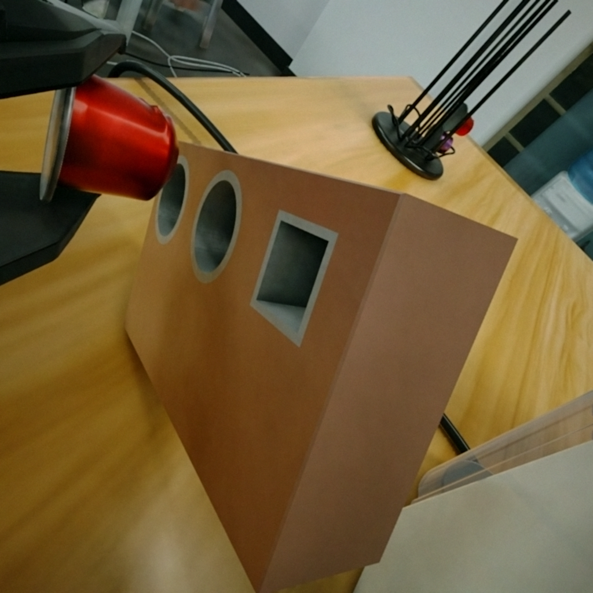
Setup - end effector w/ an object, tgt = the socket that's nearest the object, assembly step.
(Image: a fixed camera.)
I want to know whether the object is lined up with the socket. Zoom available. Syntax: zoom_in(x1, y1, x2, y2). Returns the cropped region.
zoom_in(20, 0, 330, 310)
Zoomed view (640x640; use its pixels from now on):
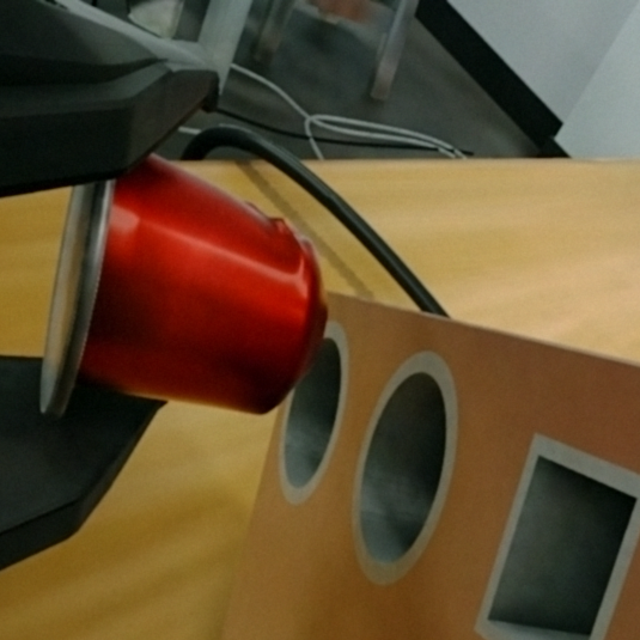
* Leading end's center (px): (311, 332)
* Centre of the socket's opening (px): (399, 468)
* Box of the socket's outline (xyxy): [359, 372, 446, 564]
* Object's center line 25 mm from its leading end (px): (99, 265)
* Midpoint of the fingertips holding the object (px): (172, 244)
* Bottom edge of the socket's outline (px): (376, 562)
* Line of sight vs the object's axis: 74 degrees
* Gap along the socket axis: 17.4 mm
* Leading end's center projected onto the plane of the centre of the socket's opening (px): (432, 371)
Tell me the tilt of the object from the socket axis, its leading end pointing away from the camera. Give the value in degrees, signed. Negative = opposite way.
0
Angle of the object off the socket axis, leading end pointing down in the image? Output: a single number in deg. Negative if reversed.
0
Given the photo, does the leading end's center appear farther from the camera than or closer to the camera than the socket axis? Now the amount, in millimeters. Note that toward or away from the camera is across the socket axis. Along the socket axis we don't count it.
Closer, 2.7 mm
